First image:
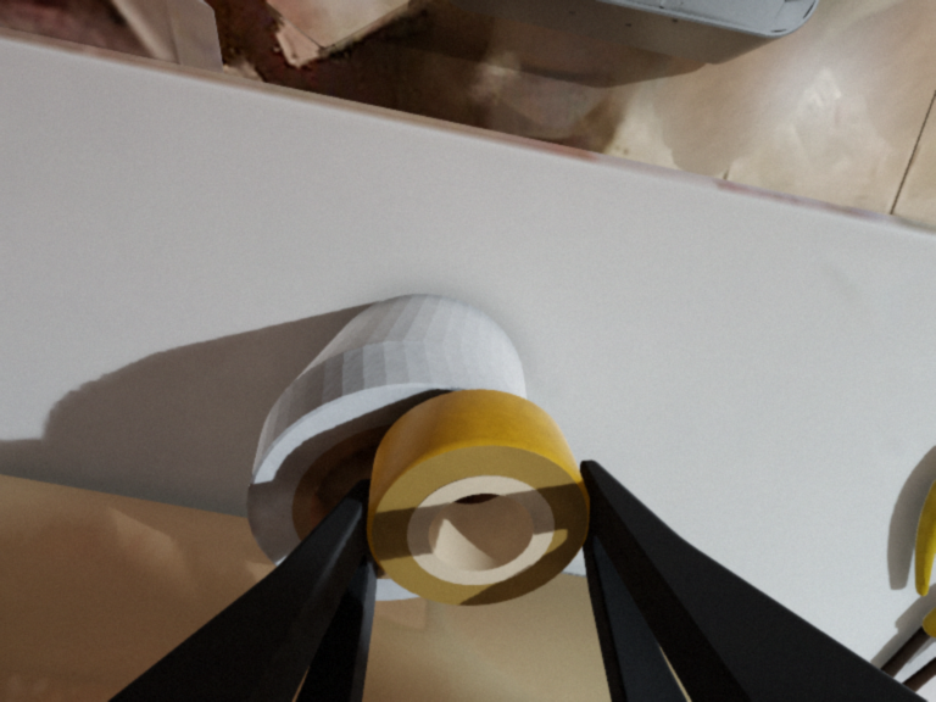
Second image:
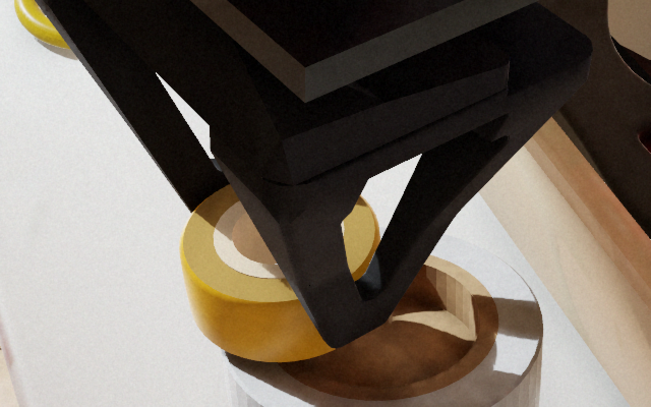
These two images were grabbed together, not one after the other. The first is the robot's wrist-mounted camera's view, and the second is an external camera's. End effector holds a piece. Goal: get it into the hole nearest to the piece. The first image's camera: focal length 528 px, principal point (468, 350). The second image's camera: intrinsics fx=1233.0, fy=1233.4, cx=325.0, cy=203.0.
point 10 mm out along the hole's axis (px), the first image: (410, 542)
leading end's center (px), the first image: (472, 469)

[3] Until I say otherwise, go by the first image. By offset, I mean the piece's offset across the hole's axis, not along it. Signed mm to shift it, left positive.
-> 16 mm
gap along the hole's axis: 5 mm

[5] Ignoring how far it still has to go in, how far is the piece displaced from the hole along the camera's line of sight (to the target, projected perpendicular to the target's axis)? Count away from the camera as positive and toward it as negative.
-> -13 mm
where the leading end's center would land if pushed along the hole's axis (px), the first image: (468, 454)

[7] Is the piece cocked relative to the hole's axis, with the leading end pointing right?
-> yes

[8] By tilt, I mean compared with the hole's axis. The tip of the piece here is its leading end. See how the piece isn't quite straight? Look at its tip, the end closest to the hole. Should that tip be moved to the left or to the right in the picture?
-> Left
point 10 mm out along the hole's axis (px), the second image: (378, 283)
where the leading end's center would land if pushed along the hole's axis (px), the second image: (288, 310)
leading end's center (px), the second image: (286, 293)
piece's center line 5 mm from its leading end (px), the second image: (284, 277)
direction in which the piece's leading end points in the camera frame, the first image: [-0.09, -0.45, 0.89]
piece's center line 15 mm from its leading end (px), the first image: (479, 520)
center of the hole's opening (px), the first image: (406, 508)

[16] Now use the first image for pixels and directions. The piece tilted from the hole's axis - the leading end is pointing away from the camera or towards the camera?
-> away
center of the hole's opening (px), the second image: (380, 318)
